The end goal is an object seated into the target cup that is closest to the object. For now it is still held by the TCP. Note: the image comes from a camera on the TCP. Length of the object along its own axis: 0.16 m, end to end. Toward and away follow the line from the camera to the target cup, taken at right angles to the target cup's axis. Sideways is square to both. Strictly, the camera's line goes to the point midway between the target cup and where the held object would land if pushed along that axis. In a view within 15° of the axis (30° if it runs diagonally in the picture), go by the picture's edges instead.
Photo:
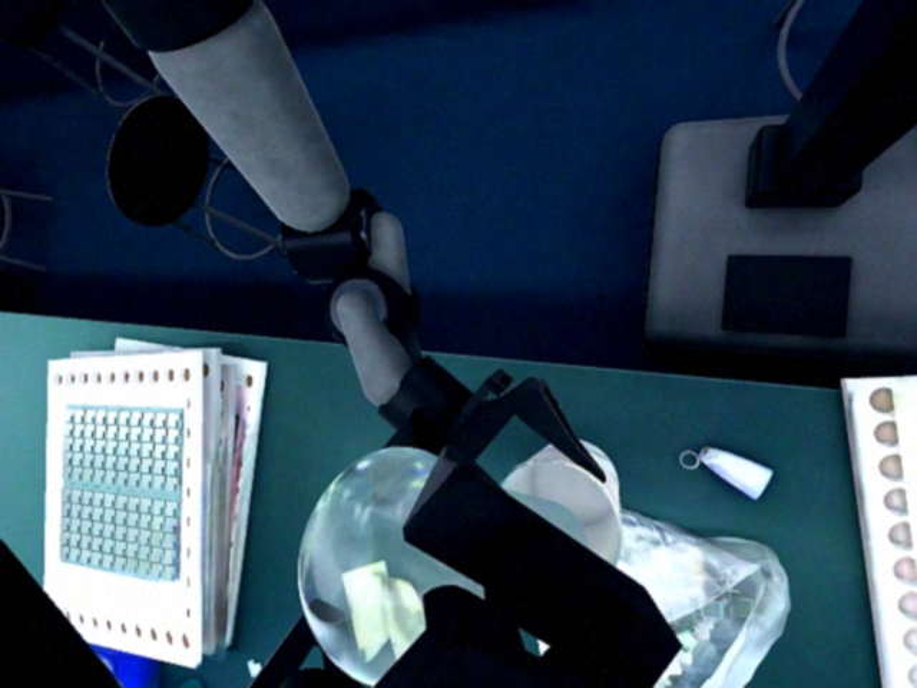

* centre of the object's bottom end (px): (546, 546)
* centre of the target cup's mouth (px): (550, 526)
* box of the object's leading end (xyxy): [508, 500, 588, 595]
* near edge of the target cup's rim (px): (577, 469)
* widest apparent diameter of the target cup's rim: 139 px
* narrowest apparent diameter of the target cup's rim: 122 px
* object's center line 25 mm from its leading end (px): (526, 547)
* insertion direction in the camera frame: [0.34, 0.04, 0.94]
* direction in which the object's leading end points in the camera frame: [0.59, 0.30, 0.75]

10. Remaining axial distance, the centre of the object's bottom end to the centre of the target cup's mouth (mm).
Hard to tell at this size: probably 0 to 33 mm. A closer look would settle it.
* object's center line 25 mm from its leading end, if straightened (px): (539, 563)
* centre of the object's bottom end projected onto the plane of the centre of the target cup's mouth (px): (552, 532)

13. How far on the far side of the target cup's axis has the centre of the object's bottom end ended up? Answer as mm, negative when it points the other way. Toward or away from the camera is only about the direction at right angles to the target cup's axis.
2.6

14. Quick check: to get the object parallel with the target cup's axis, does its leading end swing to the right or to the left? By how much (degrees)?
22° left

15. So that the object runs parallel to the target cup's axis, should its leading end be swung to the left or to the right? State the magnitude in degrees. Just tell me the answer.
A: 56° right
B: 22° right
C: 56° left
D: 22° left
D

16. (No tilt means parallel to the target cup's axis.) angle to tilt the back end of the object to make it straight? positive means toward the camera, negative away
-7°

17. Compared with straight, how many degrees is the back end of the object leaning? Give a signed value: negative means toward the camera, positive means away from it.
-7°
